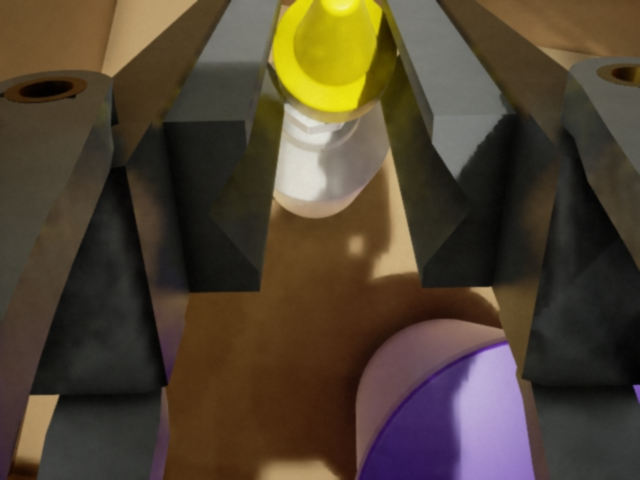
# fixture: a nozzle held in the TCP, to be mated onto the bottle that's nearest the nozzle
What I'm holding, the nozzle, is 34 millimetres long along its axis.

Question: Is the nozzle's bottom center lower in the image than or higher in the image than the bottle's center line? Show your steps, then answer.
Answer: Bottom at [333, 67], bottle at [317, 84]
Gap along the axis ≈ 0.5 mm
Pushed straight on, it lands at [333, 68]
Its miss has a component of 15.9 px up in the image
Scale that way ≈ 5.64 px/mm
Offset = 15.9 / 5.64 = 2.8 mm
Final answer: Higher

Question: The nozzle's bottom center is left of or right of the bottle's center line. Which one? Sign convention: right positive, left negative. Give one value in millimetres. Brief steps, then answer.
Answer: Bottom at [333, 67], bottle at [317, 84]
Gap along the axis ≈ 0.5 mm
Pushed straight on, it lands at [333, 68]
Its miss has a component of 15.1 px right
Scale that way ≈ 5.66 px/mm
Offset = 15.1 / 5.66 = 2.7 mm
Final answer: 2.7

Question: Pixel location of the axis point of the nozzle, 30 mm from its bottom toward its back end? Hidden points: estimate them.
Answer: [339, 5]

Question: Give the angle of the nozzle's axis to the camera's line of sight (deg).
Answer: 15°

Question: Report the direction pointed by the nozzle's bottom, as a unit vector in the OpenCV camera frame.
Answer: [-0.01, 0.01, 1.00]

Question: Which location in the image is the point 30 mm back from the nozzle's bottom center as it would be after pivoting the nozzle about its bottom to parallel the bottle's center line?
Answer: [339, 4]

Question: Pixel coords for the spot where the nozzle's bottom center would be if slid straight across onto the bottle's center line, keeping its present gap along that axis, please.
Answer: [317, 83]

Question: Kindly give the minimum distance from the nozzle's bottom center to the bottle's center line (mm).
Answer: 3.9 mm
